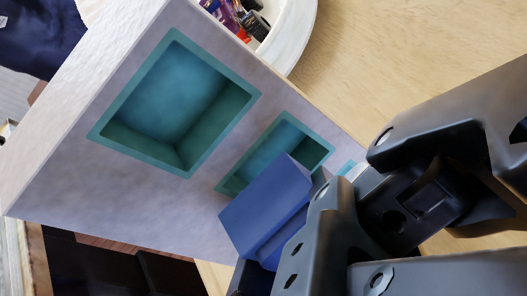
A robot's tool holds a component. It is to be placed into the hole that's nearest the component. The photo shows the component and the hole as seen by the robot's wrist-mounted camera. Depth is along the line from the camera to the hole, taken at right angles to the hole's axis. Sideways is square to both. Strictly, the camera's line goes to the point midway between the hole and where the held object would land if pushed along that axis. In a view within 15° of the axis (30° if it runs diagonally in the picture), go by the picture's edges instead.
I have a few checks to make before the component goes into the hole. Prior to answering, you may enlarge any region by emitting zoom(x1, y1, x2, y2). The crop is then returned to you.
zoom(180, 56, 420, 296)
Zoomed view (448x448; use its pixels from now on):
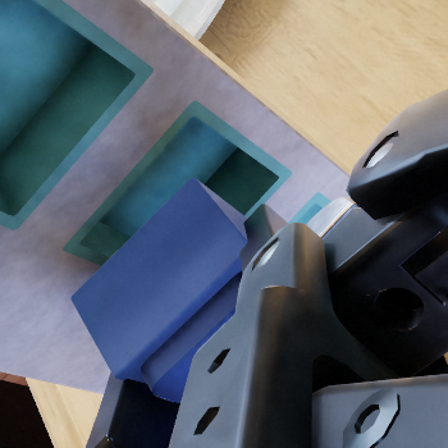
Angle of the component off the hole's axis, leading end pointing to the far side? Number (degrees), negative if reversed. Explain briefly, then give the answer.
If it were straight, the component would be seen about 54° from end-on
It's seen about 55° from end-on
Its tail end leans 55 - 54 = 1° to the far side, so its leading end points to the near side
Final answer: -1
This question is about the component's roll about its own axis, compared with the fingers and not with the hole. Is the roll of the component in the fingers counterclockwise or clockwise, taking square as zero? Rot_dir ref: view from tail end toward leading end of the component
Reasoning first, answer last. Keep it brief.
Across its leading end, its midline runs from [118, 319] to [234, 207]
Square in the fingers, that would run from [121, 321] to [231, 205]
So it's rolled about 4° clockwise
Final answer: Clockwise
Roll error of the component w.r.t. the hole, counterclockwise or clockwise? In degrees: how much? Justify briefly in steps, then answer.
Across its leading end, its midline runs from [118, 319] to [234, 207]
Matched to the hole, that would run from [122, 321] to [231, 205]
So it's rolled about 4° clockwise
Final answer: 4 deg clockwise
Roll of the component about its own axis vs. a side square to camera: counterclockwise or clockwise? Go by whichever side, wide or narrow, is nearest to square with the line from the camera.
Counterclockwise
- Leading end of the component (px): [175, 264]
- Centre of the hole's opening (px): [184, 208]
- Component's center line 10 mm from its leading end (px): [201, 301]
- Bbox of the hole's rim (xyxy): [78, 114, 280, 286]
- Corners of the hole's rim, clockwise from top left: [193, 114], [280, 177], [177, 286], [78, 244]
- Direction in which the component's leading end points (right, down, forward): [-0.46, -0.59, 0.66]
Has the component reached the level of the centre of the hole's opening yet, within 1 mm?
No
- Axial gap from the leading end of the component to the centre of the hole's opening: 10.2 mm
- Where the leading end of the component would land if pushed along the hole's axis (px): [151, 230]
